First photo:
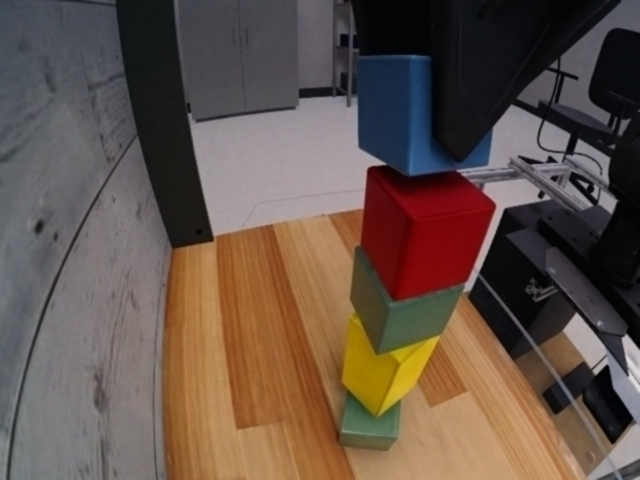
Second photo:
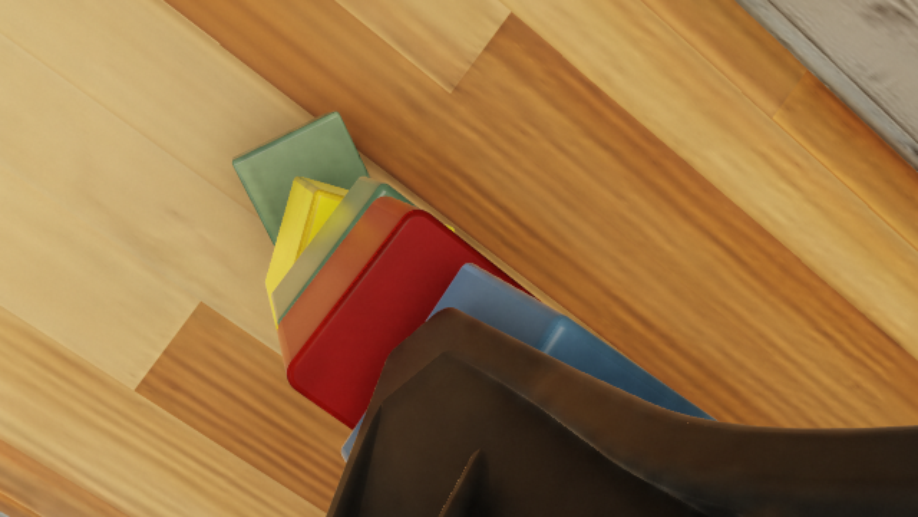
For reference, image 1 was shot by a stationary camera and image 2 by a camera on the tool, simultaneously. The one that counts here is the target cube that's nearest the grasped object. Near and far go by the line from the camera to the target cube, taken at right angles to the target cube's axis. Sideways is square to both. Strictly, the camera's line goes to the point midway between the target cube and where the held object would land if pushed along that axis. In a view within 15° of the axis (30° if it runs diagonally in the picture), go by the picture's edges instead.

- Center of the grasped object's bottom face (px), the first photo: (421, 156)
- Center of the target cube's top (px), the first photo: (431, 183)
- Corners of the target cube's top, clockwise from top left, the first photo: (363, 165), (443, 159), (501, 206), (411, 220)
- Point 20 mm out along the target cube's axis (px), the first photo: (443, 116)
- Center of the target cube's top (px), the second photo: (433, 354)
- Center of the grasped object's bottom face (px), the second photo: (485, 406)
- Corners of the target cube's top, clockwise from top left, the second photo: (415, 199), (580, 330), (451, 501), (276, 380)
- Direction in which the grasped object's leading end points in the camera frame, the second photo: [-0.33, -0.19, 0.92]
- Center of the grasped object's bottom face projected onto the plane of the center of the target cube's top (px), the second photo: (477, 398)
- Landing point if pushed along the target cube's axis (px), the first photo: (419, 169)

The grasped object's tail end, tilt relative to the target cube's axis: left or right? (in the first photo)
Left

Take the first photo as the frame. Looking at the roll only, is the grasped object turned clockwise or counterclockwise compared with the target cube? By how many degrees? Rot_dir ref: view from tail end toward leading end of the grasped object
4° counterclockwise

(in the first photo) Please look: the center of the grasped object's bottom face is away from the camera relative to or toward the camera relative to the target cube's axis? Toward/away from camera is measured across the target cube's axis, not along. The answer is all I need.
Away

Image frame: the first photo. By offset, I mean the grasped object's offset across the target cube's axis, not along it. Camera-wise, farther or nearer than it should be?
Farther

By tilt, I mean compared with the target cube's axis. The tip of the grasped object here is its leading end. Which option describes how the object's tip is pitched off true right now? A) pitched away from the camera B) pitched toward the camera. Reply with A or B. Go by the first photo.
B

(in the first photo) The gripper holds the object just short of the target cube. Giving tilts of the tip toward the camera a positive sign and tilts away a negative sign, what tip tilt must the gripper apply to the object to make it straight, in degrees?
-6°
